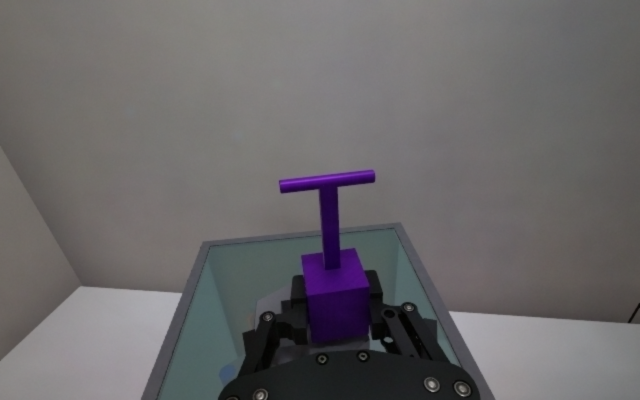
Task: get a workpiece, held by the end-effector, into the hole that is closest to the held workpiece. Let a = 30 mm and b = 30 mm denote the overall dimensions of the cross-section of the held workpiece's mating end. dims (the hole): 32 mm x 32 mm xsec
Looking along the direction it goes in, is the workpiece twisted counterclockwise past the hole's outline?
Yes.

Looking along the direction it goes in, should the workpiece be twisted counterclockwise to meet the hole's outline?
No.

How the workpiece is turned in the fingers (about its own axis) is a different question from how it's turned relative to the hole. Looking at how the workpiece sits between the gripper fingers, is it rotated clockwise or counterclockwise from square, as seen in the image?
Counterclockwise

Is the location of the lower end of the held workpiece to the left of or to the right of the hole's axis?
Right

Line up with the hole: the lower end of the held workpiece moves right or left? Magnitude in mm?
Left, 15.3 mm

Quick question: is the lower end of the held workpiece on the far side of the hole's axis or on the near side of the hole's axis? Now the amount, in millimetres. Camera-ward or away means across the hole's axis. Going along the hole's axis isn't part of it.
Near side, 4.0 mm
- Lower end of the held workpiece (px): [335, 316]
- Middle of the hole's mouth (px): [308, 318]
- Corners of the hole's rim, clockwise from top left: [280, 300], [332, 294], [340, 339], [280, 347]
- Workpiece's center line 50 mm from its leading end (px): [331, 243]
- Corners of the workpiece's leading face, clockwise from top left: [306, 300], [355, 292], [369, 334], [311, 343]
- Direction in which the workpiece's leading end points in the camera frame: [0.06, 0.87, 0.49]
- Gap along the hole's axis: 4.6 mm
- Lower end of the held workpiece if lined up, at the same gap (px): [307, 313]
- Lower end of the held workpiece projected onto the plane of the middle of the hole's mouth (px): [335, 321]
